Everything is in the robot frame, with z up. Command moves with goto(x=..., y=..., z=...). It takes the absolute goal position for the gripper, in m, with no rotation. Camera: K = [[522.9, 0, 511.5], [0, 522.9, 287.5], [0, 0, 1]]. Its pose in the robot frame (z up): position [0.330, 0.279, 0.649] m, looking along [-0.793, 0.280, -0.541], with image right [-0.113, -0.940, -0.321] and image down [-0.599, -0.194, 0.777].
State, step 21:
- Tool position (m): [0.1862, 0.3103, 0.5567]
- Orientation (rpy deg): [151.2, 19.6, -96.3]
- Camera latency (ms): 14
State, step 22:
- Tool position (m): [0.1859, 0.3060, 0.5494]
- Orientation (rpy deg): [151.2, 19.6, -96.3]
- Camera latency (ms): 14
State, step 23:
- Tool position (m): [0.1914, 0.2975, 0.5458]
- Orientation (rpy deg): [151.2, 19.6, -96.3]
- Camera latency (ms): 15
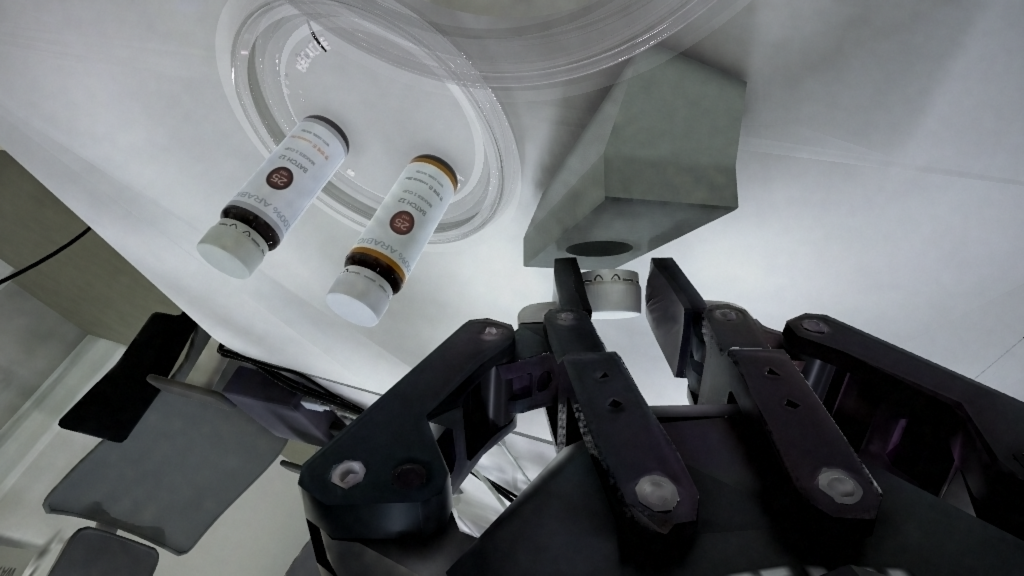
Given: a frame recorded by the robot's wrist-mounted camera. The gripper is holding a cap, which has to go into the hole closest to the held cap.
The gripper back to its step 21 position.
goto(x=0.1862, y=0.3103, z=0.5567)
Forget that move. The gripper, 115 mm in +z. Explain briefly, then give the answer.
Now at [0.1914, 0.2975, 0.5458]
Move by [0.0000, 0.0000, 0.1150]
x: 0.1914 + 0.0000 = 0.1914
y: 0.2975 + 0.0000 = 0.2975
z: 0.5458 + 0.1150 = 0.6608
Answer: goto(x=0.1914, y=0.2975, z=0.6608)
